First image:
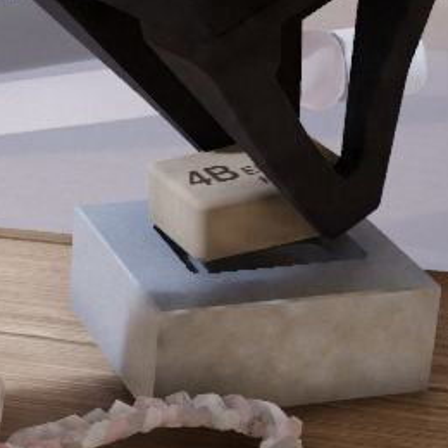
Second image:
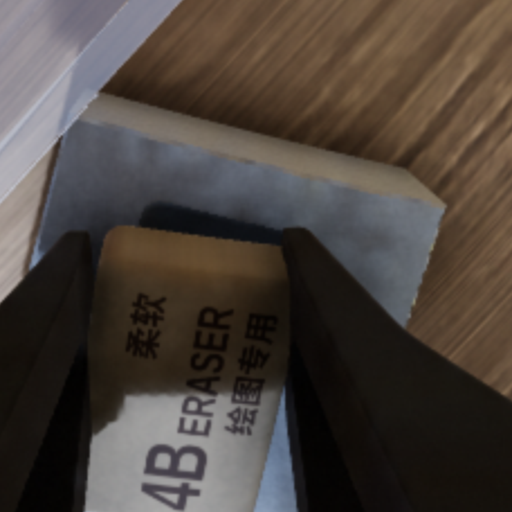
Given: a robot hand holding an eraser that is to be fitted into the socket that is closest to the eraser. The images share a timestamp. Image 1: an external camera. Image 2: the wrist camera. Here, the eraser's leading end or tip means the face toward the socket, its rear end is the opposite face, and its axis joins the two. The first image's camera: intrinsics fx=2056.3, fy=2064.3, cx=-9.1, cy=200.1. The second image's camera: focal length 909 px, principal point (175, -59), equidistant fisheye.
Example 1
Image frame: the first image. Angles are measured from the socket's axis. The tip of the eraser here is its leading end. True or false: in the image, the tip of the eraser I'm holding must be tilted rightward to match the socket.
False
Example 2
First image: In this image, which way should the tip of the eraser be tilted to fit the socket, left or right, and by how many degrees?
Left, 4 degrees
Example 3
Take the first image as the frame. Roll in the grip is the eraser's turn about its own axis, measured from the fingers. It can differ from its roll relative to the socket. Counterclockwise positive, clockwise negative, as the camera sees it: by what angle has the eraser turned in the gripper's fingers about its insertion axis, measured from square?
-10°
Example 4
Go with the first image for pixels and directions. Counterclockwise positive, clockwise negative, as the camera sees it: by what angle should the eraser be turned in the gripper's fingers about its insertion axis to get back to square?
10°
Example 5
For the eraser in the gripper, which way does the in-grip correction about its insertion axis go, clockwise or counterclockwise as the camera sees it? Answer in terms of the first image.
counterclockwise
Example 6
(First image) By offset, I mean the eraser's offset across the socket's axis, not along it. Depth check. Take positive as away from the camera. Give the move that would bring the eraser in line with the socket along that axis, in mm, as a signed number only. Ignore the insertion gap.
-2
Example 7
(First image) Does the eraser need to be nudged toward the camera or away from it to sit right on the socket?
Toward it
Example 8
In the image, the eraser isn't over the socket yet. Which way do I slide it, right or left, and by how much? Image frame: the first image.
Right, 2 mm
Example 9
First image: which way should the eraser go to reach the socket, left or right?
right
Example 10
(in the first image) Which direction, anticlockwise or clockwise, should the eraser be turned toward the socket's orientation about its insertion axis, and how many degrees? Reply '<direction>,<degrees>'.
clockwise,6
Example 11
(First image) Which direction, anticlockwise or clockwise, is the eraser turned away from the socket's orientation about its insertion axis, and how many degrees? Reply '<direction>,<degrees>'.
anticlockwise,6
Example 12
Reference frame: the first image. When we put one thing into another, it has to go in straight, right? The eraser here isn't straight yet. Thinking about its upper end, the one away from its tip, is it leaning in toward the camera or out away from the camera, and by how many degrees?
In toward the camera, 2 degrees.
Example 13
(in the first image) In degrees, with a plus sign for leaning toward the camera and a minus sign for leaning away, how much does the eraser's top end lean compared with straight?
+2°
